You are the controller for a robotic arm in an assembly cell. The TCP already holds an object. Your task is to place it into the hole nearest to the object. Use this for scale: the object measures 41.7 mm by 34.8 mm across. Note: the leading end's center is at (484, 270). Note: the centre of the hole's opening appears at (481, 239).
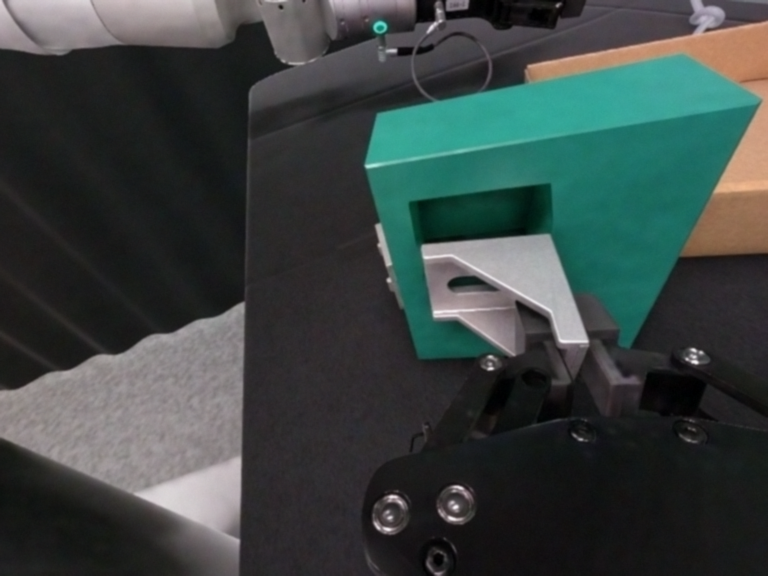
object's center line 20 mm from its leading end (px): (491, 316)
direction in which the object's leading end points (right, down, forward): [0.08, -0.76, 0.65]
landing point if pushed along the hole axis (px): (484, 269)
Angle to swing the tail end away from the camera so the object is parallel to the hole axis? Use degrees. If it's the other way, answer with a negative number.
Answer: -1
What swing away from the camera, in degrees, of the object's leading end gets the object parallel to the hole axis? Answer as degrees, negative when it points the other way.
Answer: 1
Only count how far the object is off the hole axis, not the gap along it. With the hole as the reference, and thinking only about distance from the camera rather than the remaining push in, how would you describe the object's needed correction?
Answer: Closer to the camera
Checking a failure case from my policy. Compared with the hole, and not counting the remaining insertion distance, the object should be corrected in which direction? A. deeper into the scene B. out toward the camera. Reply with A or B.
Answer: B
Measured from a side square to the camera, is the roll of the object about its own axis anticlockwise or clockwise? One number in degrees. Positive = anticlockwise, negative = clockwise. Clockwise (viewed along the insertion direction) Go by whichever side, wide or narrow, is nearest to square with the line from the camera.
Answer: -6
